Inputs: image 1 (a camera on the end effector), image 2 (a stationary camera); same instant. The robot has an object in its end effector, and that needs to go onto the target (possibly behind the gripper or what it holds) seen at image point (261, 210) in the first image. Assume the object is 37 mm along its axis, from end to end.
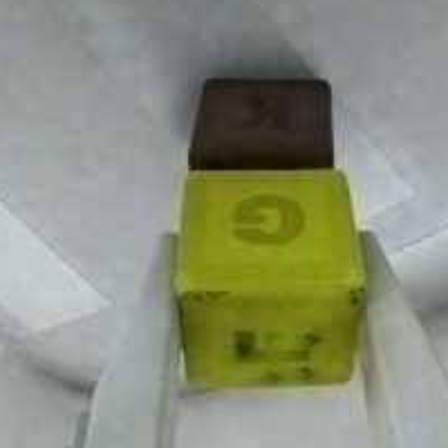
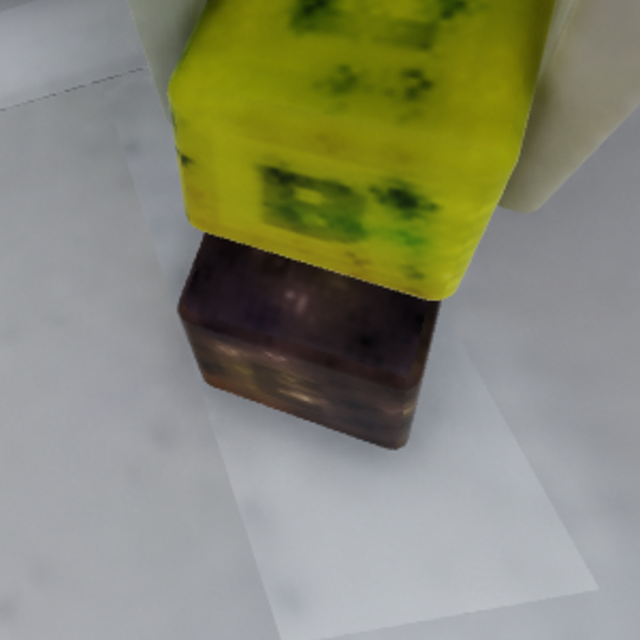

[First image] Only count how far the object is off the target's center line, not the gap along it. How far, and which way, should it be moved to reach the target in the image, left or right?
1.2 mm left
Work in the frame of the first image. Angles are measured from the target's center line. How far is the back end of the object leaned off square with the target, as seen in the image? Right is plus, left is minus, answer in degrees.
4°
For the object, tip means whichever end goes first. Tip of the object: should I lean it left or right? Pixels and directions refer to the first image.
Right.
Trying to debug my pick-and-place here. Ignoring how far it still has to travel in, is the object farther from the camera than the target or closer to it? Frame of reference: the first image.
Closer
